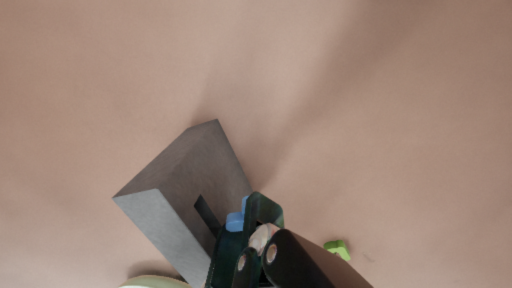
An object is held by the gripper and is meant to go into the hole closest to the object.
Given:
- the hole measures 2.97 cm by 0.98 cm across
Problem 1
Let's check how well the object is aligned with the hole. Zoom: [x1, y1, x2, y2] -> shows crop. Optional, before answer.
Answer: [170, 160, 270, 260]
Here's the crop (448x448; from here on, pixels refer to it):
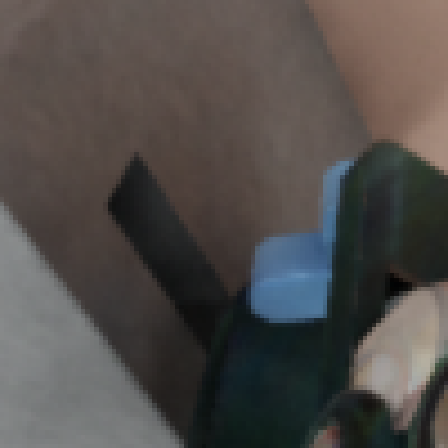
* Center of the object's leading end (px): (252, 282)
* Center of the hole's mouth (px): (174, 256)
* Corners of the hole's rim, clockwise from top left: (136, 150), (232, 298), (210, 358), (105, 206)
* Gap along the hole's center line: 9.0 mm
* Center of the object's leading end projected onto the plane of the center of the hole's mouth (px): (196, 289)
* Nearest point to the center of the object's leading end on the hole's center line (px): (231, 248)

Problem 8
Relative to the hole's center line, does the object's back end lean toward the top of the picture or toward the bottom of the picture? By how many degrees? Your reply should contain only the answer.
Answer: 1 degree up

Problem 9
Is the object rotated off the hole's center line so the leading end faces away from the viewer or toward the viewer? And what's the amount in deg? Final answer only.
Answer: 16 degrees toward

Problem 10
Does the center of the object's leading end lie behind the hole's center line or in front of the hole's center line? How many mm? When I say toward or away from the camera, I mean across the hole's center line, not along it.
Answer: 5.0 mm behind

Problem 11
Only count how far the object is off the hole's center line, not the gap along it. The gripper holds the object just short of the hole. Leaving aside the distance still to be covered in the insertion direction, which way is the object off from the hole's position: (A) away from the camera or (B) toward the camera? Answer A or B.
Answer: A
